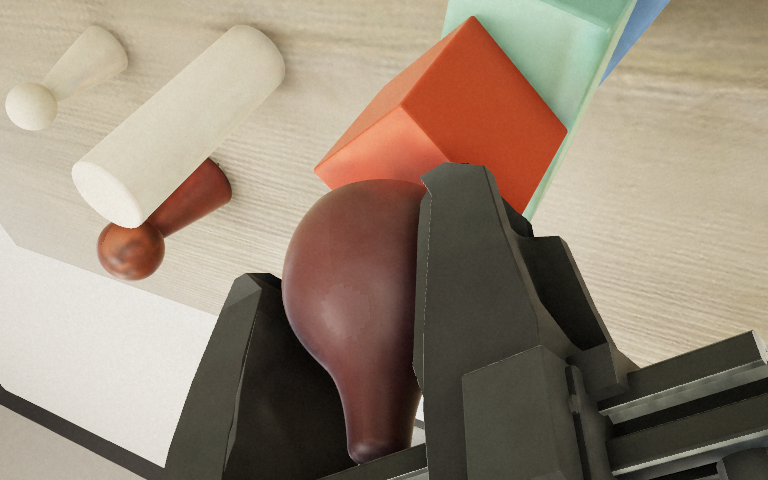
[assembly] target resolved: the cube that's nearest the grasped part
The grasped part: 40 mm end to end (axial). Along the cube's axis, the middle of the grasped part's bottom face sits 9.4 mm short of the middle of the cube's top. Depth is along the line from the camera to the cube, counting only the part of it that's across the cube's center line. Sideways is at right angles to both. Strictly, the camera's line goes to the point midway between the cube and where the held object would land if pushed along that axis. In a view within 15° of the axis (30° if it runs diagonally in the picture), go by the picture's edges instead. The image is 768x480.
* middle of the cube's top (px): [407, 200]
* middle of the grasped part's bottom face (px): [384, 237]
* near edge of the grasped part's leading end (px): [416, 180]
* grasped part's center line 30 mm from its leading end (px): [380, 398]
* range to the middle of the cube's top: 12.8 cm
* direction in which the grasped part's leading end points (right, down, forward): [0.02, -0.77, 0.64]
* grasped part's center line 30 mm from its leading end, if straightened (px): [287, 376]
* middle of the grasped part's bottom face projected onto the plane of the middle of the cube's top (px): [409, 201]

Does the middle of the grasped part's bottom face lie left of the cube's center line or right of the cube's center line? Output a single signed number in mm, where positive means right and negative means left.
0.4

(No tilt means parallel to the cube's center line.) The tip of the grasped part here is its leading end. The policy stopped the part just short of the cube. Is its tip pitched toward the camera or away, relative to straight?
Its tip is pitched away from the camera.

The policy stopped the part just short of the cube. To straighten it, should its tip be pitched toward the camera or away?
Its tip should be pitched toward the camera.

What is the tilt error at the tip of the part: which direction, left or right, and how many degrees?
Left, 25°
